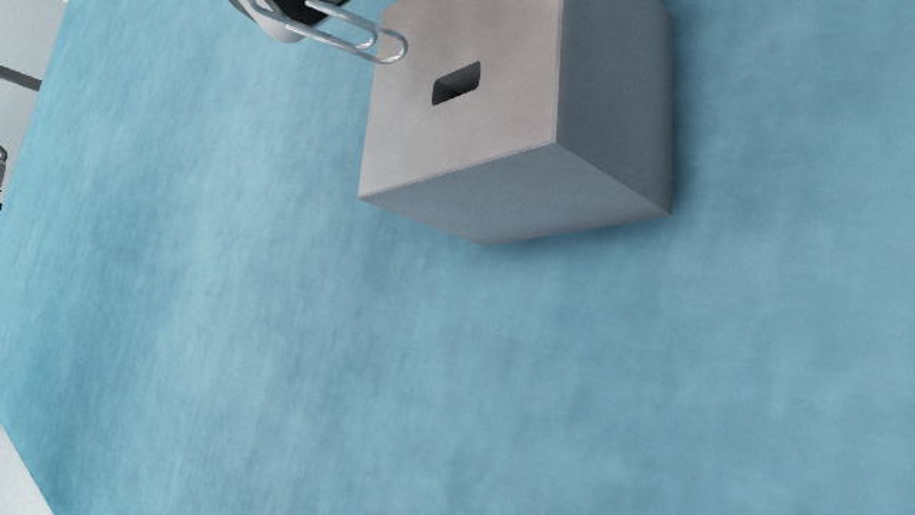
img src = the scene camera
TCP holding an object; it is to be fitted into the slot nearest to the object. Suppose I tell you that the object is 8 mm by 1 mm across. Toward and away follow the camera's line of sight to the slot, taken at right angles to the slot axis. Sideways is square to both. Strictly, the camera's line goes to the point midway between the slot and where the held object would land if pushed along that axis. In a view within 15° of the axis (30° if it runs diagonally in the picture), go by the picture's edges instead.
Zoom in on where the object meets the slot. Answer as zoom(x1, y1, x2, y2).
zoom(180, 0, 490, 310)
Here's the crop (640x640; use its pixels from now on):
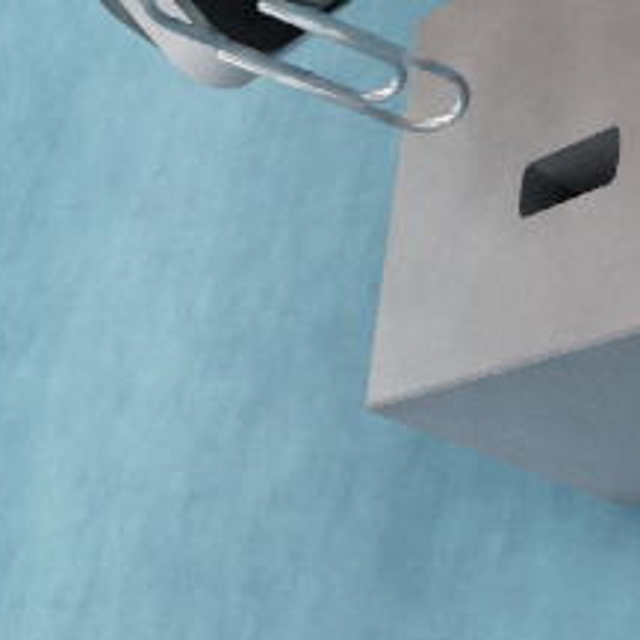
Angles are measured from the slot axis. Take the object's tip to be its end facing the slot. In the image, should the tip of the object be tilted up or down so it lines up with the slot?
down
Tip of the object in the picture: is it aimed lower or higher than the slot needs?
higher
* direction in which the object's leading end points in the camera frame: [0.75, 0.13, 0.64]
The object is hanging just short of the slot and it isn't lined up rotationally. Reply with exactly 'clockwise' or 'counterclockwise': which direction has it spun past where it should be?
counterclockwise
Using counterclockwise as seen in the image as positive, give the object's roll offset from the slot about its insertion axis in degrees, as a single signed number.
15
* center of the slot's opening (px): (568, 173)
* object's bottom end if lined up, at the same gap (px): (465, 109)
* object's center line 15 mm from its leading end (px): (307, 50)
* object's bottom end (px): (461, 114)
